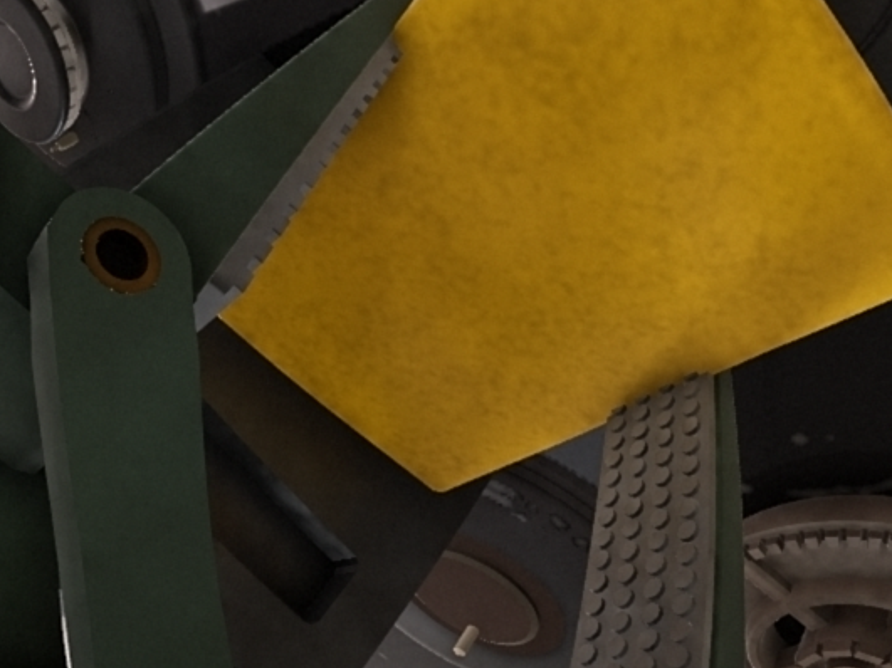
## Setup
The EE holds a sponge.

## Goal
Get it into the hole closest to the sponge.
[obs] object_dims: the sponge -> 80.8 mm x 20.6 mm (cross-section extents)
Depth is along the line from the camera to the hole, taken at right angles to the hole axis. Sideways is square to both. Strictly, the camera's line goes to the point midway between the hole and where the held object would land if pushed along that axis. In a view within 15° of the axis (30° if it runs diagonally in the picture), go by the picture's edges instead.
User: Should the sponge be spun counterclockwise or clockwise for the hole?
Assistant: Clockwise
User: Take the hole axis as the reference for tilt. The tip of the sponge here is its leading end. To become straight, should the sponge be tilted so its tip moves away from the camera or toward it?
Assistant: It should be tilted so its tip moves away from the camera.
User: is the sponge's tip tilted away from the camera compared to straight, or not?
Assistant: no
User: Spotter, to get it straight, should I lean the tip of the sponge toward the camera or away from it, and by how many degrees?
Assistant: Away from the camera, 8°
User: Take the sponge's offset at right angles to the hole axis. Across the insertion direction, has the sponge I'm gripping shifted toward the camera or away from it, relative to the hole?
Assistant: It has shifted away from the camera.
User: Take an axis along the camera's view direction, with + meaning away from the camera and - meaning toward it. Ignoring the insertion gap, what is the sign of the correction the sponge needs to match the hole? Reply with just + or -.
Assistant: -
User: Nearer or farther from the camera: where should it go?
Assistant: nearer
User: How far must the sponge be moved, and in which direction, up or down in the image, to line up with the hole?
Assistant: 10.5 mm down
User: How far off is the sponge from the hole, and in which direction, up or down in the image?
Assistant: 10.5 mm up
